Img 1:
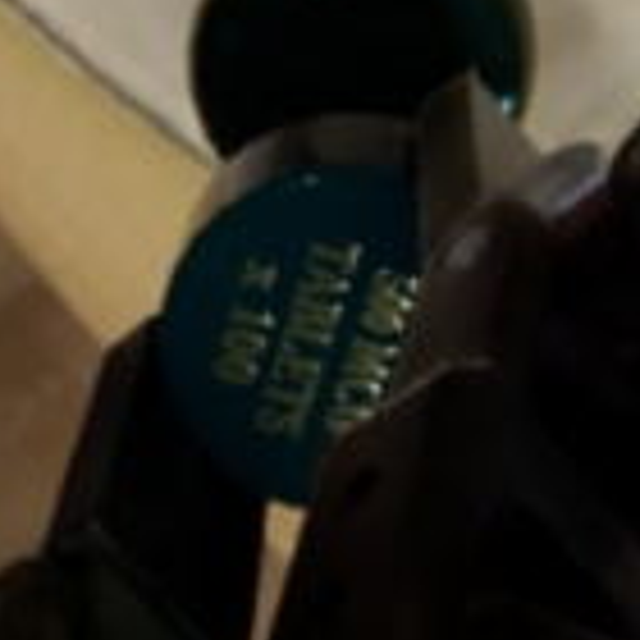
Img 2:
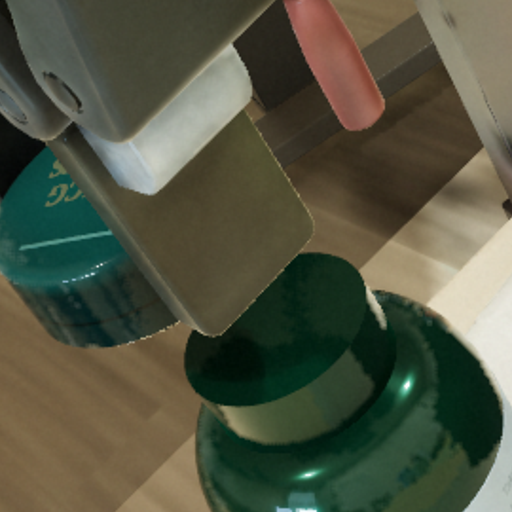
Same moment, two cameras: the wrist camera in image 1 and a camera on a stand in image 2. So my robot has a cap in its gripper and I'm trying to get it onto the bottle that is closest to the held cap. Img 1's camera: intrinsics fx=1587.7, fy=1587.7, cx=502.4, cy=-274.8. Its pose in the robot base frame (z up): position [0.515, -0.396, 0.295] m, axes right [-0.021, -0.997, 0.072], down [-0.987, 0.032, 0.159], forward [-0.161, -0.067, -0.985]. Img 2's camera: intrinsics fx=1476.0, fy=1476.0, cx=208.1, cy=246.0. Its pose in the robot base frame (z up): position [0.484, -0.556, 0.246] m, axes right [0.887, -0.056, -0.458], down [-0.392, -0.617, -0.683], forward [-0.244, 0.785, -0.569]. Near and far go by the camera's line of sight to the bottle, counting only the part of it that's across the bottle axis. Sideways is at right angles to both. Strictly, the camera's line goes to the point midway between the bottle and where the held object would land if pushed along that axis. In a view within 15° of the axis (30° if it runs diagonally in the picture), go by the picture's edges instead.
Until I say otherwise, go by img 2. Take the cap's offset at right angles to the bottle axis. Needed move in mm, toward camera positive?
3.4 mm
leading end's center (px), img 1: (353, 279)
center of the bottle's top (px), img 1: (362, 130)
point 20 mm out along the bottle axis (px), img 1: (359, 203)
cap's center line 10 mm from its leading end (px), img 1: (349, 327)
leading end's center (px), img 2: (156, 245)
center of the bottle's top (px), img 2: (273, 326)
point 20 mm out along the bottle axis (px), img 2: (212, 235)
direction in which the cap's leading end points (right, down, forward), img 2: [0.47, 0.69, 0.55]
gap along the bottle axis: 21.7 mm
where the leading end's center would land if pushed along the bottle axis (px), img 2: (224, 343)
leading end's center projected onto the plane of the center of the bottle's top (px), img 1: (357, 192)
